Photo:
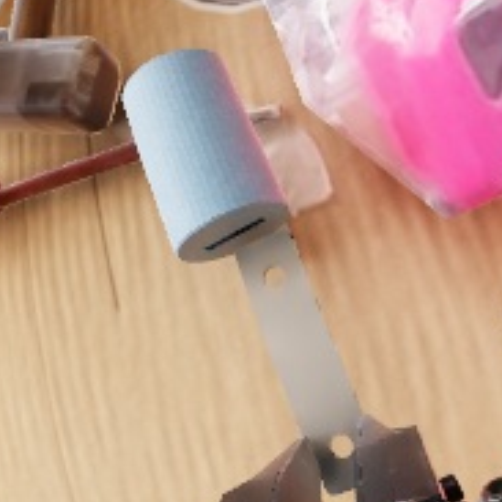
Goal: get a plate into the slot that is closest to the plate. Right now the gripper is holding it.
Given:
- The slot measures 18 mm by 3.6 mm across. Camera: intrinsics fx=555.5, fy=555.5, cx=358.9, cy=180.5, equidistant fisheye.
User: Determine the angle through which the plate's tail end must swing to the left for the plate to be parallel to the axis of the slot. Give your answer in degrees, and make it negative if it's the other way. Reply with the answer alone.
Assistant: -4

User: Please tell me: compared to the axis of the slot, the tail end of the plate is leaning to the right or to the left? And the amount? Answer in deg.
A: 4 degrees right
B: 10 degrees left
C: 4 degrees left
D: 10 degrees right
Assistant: C

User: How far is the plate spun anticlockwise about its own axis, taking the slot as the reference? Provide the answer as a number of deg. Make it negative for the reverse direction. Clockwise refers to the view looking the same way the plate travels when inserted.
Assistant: -3

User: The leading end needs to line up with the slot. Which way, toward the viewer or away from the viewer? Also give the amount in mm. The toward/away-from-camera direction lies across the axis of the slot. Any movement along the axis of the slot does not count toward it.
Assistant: Can't tell exactly from this view: probably between 5.0 mm toward and 5.0 mm away. A closer look or another angle would help.
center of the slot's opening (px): [234, 234]
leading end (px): [260, 239]
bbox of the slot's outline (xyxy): [203, 217, 266, 251]
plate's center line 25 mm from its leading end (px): [293, 327]
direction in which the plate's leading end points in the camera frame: [-0.38, -0.85, 0.36]
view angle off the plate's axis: 71 degrees
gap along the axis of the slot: 3.5 mm
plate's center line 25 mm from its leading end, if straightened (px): [300, 325]
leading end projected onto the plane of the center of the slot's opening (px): [255, 228]
